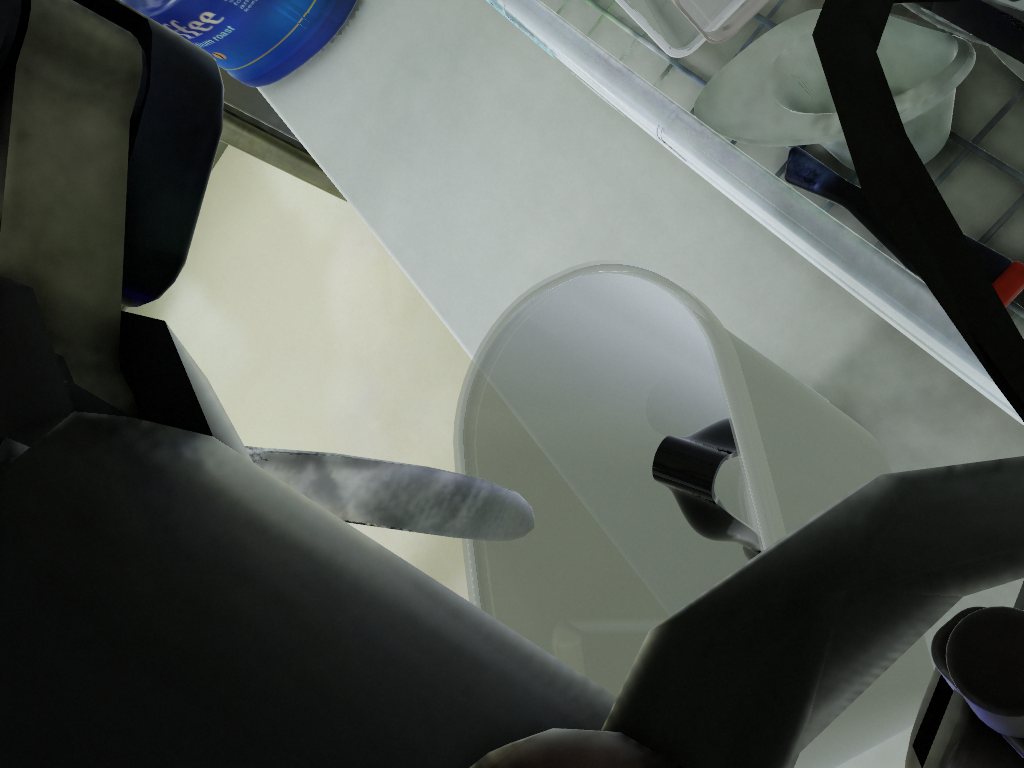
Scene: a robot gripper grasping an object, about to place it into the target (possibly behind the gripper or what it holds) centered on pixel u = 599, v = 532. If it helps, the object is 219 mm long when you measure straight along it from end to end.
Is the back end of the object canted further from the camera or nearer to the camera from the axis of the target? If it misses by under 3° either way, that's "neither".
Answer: further
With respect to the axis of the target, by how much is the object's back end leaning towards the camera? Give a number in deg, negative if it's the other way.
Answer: -5
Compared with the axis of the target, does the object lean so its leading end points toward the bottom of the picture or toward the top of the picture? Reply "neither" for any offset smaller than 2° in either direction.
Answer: neither
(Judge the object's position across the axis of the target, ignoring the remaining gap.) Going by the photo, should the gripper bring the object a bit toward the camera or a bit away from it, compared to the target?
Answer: A bit toward the camera, 22 mm.
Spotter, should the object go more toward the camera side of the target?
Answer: Yes
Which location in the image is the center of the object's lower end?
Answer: (532, 526)
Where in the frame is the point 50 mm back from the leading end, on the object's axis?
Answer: (408, 507)
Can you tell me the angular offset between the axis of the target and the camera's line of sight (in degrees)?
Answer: 32°
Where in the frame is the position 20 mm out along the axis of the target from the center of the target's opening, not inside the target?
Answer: (560, 526)
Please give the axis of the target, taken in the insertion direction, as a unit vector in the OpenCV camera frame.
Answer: [0.60, 0.21, 0.77]
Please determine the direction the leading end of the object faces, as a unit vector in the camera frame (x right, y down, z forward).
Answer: [0.66, 0.21, 0.72]
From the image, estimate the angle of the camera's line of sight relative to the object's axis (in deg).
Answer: 41°
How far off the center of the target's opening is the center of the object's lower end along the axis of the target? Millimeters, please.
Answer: 2 mm
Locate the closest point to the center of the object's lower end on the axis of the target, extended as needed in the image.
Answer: (595, 531)
